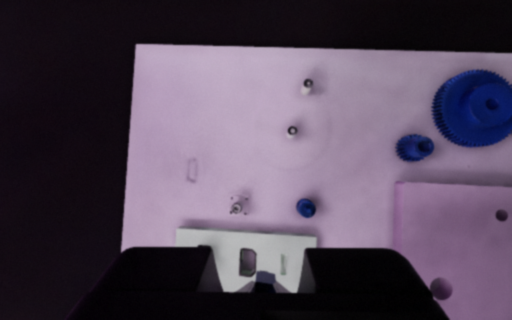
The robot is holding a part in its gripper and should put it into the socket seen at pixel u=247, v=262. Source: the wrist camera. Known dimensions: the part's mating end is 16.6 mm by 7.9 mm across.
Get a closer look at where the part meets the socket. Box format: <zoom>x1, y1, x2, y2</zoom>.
<zoom>200, 220, 300, 320</zoom>
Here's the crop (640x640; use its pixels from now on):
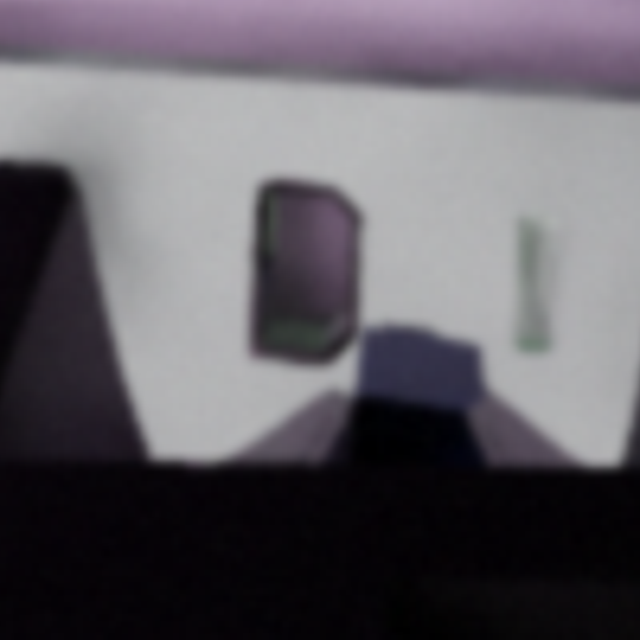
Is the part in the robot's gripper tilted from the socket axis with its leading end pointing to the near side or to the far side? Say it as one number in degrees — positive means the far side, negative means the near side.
+4.2
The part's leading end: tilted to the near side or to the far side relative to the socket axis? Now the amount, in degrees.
far side, 4.2 degrees
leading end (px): [409, 409]
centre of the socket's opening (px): [306, 273]
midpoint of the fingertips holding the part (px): [403, 429]
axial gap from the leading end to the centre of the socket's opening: 33.9 mm
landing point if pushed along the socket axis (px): [412, 283]
